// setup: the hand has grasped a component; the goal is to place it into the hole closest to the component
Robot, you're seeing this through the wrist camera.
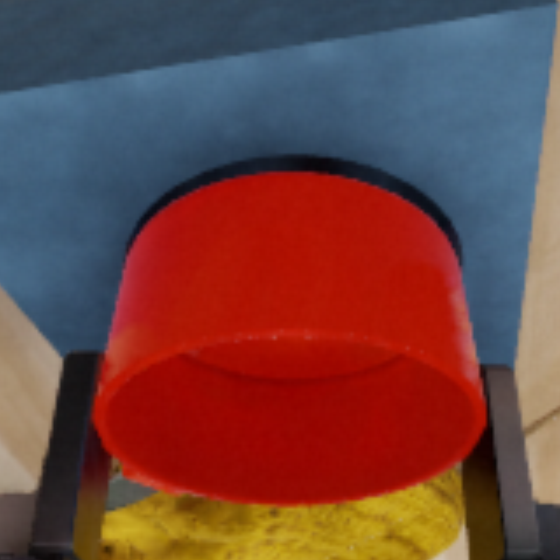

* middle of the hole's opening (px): (296, 284)
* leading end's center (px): (294, 288)
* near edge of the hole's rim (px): (294, 154)
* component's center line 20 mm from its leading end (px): (294, 367)
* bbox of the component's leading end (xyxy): [127, 166, 457, 372]
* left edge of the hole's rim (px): (127, 286)
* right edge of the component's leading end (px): (455, 288)
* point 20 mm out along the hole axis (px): (297, 359)
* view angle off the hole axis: 51°
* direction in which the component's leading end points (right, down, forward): [-0.02, -0.84, 0.55]
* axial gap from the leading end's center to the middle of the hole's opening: 4 mm
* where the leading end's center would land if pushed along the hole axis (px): (294, 273)
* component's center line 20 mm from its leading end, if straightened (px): (295, 366)
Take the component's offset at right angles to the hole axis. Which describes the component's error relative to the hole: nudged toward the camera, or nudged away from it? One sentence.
It's nudged toward the camera.
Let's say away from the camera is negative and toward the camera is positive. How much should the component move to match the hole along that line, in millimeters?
-4 mm
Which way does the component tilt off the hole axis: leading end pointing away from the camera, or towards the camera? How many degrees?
1° towards
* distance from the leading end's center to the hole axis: 4 mm
